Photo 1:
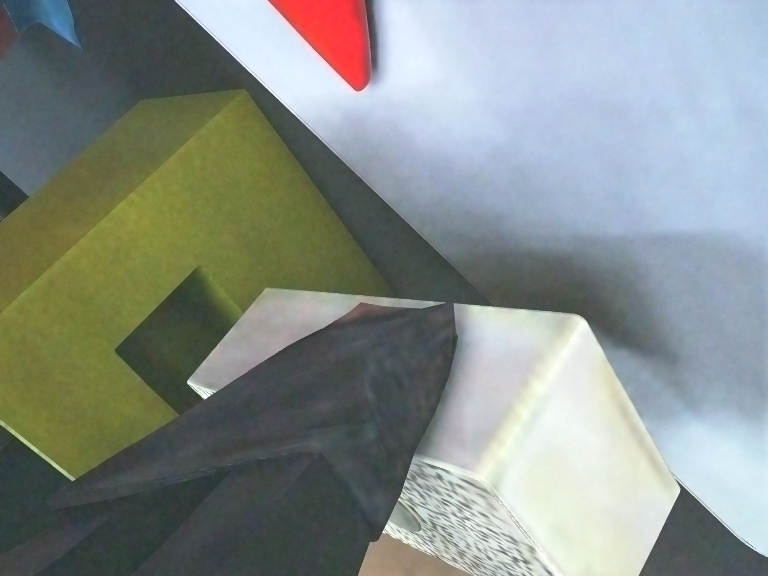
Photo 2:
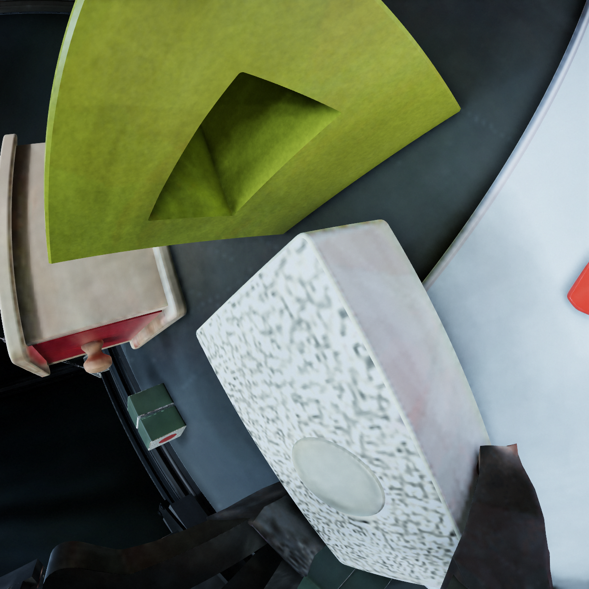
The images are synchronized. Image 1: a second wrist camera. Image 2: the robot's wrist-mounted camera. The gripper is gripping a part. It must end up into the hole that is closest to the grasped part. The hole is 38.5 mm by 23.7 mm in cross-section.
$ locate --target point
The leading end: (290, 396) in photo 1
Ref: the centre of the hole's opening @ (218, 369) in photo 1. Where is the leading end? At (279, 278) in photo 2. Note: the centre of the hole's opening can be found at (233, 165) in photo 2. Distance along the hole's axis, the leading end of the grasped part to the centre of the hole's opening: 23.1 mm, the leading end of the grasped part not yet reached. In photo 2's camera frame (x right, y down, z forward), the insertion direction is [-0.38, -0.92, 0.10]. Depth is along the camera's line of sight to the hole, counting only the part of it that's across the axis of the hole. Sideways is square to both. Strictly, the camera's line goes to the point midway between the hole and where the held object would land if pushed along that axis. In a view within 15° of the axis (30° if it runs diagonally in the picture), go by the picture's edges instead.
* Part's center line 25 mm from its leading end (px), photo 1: (368, 418)
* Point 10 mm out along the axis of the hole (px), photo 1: (240, 381)
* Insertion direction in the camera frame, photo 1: [-0.60, -0.15, 0.78]
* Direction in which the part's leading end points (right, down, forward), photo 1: [-0.60, -0.03, 0.80]
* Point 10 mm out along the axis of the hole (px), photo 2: (251, 208)
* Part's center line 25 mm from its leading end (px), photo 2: (347, 399)
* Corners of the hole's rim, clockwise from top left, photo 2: (238, 70), (342, 112), (233, 215), (146, 221)
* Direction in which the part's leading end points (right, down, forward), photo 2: [-0.48, -0.87, 0.11]
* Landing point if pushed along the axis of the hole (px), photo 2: (237, 173)
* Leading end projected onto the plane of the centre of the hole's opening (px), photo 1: (233, 368)
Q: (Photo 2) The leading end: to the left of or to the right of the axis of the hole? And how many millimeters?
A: 0.1 mm right
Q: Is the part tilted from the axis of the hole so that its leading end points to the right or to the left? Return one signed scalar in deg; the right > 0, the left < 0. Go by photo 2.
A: -6.9
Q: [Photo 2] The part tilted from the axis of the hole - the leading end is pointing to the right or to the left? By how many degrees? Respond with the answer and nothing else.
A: 6.9° left
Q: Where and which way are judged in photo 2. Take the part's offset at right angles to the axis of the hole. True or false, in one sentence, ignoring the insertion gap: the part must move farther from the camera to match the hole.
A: False, it must not move farther from the camera.
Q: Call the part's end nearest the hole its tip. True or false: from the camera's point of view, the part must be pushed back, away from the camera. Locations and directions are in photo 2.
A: False
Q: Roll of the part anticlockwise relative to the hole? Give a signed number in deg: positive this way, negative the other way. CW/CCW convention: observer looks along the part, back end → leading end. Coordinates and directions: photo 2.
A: 1.1
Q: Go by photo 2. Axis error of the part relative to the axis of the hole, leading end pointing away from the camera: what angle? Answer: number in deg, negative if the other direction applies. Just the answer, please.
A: 0.4
